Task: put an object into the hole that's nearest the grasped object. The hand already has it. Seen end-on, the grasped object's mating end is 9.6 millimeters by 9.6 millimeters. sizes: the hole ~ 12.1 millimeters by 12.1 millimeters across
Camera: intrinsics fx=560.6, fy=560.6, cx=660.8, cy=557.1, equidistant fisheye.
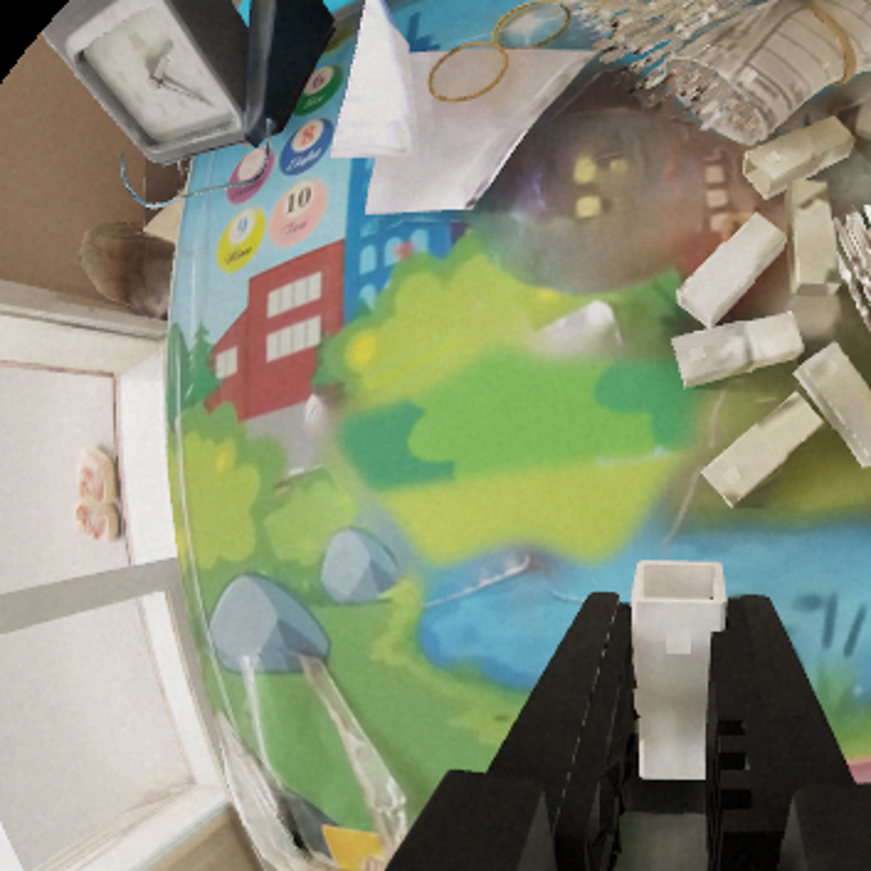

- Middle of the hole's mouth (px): (663, 782)
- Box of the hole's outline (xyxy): [615, 752, 707, 815]
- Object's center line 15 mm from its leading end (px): (677, 664)
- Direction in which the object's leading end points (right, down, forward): [0.00, 0.91, 0.42]
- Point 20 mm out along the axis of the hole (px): (662, 663)
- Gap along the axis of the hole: 5.4 mm
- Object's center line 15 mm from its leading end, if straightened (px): (675, 661)
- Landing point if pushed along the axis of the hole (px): (675, 783)

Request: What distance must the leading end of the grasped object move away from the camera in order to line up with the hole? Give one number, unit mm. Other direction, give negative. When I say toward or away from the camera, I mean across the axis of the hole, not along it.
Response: 0.3

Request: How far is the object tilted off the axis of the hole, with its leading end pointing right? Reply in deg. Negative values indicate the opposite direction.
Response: -1

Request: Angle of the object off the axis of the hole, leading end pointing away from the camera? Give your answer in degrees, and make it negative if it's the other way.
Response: 3

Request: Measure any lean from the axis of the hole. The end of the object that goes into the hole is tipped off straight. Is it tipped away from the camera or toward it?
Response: away
